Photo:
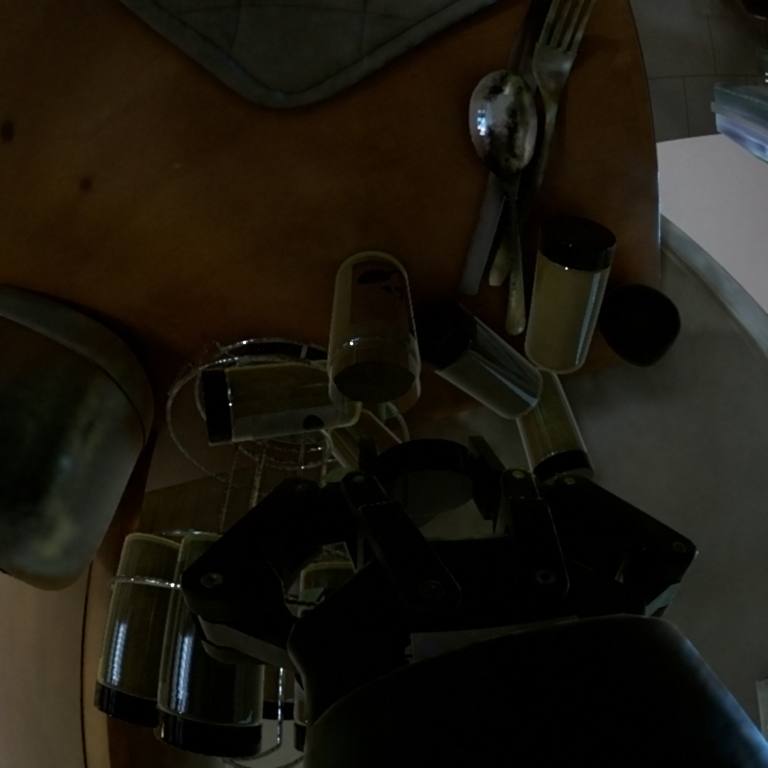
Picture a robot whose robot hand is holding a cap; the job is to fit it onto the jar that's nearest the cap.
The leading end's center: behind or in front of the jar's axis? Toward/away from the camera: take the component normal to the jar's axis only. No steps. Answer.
Behind
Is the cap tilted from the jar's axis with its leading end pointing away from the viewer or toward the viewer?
Away
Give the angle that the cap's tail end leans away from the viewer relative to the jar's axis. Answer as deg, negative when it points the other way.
-2
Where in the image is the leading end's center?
(424, 467)
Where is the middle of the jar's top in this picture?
(374, 377)
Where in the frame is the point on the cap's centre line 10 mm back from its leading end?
(425, 487)
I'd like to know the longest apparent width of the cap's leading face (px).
102 px
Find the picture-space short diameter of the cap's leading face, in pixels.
52 px
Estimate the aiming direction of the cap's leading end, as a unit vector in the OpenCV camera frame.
[-0.01, -0.73, 0.68]
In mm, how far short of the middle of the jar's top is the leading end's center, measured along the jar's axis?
37.2 mm
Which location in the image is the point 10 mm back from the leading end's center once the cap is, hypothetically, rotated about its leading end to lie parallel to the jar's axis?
(426, 488)
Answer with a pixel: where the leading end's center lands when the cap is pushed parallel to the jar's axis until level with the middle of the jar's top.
(416, 400)
